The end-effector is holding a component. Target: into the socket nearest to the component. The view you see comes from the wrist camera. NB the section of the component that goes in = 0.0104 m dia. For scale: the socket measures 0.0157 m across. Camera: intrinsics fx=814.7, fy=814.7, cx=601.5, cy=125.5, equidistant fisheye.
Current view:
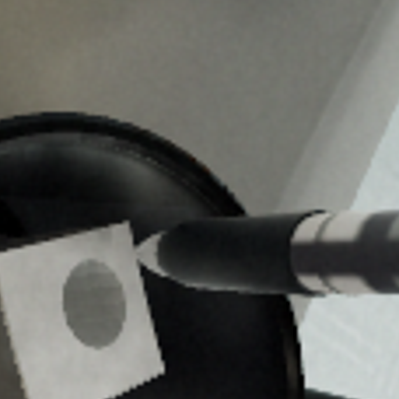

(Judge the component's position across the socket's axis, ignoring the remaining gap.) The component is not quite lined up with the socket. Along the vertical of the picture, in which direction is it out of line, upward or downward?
Upward

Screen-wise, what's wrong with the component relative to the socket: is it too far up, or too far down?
It's too far up on the screen.

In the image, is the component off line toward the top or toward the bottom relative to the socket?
Toward the top

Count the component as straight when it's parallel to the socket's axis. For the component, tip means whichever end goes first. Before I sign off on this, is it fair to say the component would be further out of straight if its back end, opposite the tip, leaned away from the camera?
No

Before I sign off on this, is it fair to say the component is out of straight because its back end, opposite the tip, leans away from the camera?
No

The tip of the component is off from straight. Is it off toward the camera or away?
away

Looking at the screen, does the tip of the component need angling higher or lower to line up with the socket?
Lower

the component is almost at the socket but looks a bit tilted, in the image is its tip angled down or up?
its tip is angled up.

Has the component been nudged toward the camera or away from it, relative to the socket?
Away from it

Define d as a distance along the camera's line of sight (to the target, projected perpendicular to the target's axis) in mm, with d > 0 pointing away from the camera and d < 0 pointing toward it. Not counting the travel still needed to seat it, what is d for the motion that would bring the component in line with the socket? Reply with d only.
-4
